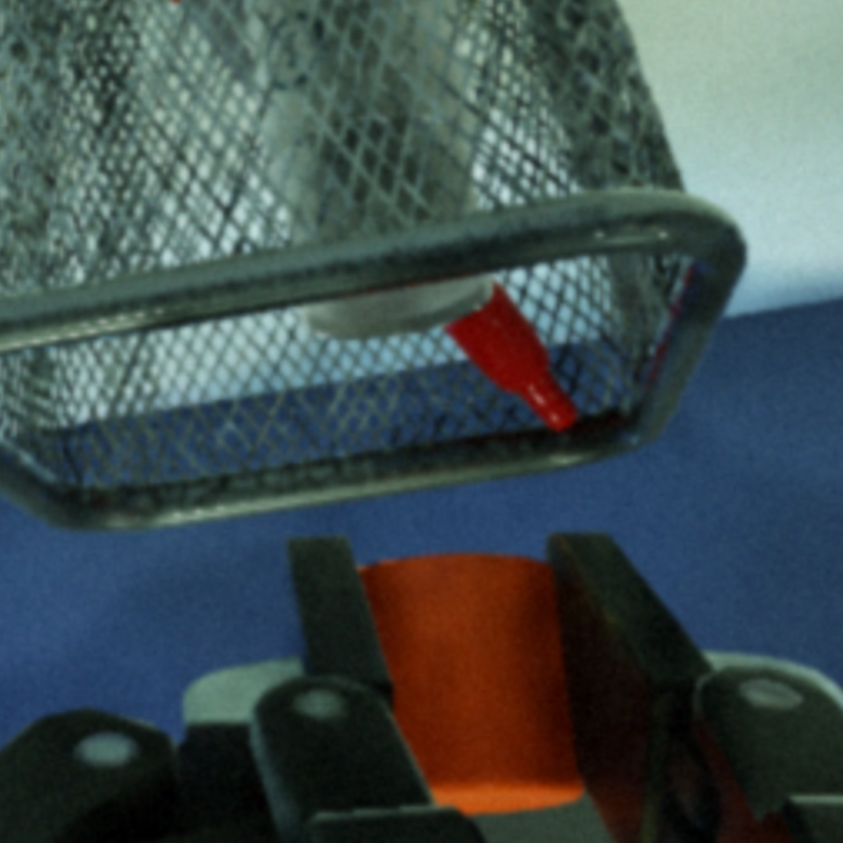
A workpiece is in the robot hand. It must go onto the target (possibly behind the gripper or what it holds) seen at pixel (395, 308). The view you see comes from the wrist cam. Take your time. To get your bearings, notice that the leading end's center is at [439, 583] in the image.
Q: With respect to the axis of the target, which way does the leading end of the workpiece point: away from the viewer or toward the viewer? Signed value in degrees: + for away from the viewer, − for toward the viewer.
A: 5

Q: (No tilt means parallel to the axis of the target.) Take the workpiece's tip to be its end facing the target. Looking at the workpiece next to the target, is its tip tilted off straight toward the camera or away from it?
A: Its tip is tilted off away from the camera.

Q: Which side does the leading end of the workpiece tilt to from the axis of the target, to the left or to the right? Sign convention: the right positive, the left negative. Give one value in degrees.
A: 3

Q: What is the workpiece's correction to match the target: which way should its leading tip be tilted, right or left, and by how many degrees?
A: Left, 3 degrees

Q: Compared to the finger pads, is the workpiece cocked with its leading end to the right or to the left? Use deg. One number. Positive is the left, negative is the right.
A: 0

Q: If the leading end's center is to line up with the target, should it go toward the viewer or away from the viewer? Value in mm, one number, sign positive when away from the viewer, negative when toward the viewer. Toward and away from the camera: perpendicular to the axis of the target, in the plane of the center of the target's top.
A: -3.8
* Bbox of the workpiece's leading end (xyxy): [323, 552, 557, 609]
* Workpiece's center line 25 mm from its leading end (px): [461, 802]
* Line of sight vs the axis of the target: 71°
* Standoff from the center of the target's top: 33.3 mm
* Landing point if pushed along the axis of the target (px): [397, 318]
